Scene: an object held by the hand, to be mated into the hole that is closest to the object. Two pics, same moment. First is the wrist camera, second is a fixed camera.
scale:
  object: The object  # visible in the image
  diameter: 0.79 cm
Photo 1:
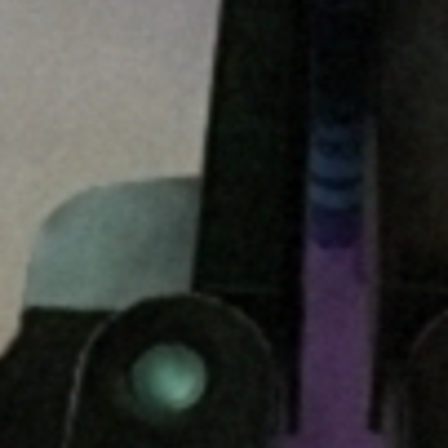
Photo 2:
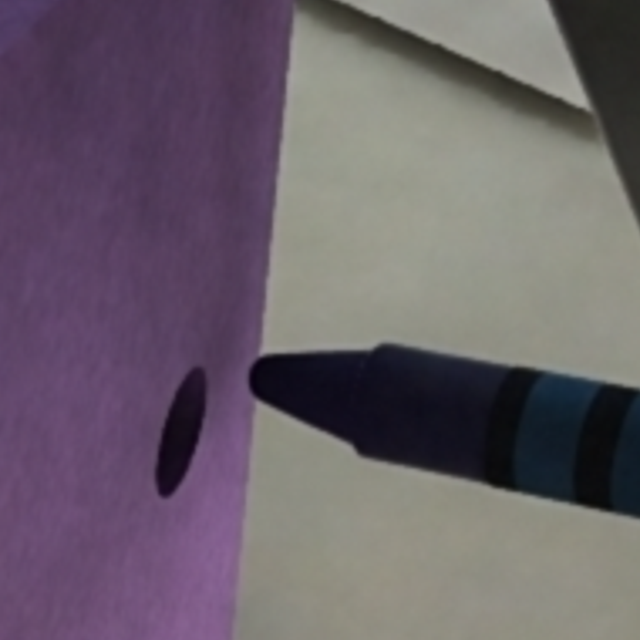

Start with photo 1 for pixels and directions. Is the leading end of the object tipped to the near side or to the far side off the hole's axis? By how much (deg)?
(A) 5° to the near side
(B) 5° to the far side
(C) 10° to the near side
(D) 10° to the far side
D
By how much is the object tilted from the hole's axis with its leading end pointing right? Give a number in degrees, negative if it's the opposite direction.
-4
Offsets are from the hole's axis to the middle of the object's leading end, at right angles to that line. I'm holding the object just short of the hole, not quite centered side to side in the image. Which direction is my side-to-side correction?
Rightward.
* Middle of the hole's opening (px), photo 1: [383, 259]
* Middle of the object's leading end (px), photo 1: [332, 253]
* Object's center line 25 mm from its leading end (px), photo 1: [337, 153]
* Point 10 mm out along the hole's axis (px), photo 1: [382, 212]
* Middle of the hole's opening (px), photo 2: [181, 432]
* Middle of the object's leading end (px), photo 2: [251, 374]
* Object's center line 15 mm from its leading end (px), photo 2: [457, 416]
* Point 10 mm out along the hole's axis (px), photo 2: [323, 472]
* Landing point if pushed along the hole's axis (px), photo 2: [215, 365]
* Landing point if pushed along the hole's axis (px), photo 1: [333, 265]
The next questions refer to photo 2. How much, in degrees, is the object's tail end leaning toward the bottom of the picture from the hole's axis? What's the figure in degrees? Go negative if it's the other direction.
-3
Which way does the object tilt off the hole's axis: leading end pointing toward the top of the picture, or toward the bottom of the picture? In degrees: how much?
3° down
